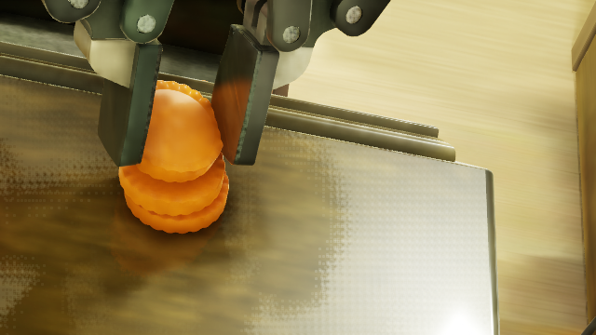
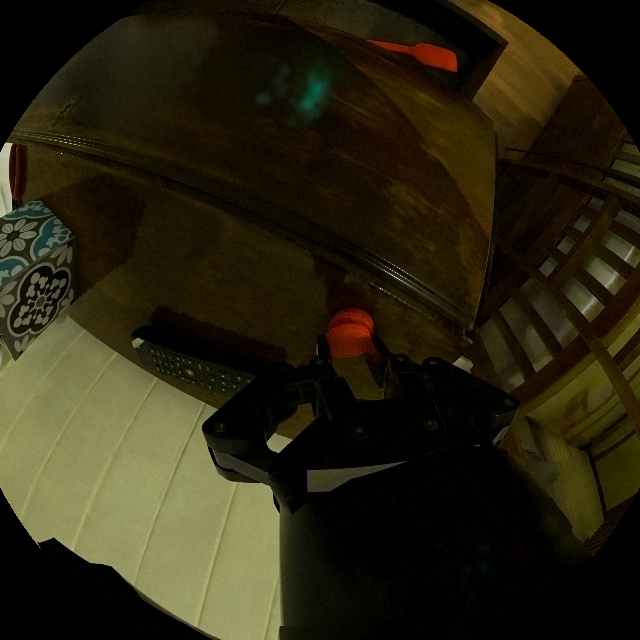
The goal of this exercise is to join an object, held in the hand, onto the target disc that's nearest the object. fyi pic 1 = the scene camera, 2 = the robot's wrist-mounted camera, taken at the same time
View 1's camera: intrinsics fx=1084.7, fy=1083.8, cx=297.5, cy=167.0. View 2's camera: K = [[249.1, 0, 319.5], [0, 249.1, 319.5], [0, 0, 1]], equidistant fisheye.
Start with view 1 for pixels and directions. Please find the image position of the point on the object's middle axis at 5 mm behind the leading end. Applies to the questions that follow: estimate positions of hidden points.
(172, 128)
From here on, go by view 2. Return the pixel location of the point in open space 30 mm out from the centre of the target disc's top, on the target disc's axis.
(347, 365)
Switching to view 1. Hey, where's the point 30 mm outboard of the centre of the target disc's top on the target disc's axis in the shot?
(183, 91)
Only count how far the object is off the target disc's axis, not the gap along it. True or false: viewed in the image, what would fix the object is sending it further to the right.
True
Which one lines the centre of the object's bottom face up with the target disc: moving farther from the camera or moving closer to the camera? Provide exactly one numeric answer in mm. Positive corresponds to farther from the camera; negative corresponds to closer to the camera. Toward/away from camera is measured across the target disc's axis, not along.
-2.9
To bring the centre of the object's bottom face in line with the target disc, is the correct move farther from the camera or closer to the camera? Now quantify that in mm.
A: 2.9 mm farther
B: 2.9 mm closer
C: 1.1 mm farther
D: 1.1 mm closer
B
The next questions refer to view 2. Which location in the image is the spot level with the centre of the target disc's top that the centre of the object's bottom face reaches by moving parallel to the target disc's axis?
(347, 330)
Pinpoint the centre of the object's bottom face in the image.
(347, 337)
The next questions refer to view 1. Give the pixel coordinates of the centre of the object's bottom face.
(166, 136)
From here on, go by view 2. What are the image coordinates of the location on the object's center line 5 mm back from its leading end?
(348, 343)
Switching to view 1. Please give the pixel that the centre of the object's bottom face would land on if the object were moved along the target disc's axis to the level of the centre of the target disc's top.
(164, 153)
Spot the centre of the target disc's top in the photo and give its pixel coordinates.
(173, 161)
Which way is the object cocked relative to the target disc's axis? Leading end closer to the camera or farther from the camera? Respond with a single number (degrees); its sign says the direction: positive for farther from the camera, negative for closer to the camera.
8.6
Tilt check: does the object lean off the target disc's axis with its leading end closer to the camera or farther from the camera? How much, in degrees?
8.6° farther
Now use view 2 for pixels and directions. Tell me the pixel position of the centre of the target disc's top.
(349, 334)
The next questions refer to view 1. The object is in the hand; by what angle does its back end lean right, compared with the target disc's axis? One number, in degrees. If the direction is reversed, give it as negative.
14.1
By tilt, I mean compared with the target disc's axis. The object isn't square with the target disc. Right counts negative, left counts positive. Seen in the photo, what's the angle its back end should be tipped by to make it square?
14.1°
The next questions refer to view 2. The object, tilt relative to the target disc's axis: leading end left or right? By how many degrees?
9.4° left
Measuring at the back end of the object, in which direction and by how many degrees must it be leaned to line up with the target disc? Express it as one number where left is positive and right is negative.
+9.4°
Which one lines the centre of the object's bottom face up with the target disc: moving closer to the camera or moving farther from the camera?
Farther
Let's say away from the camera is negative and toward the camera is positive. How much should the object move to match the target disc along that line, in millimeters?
-3.8 mm
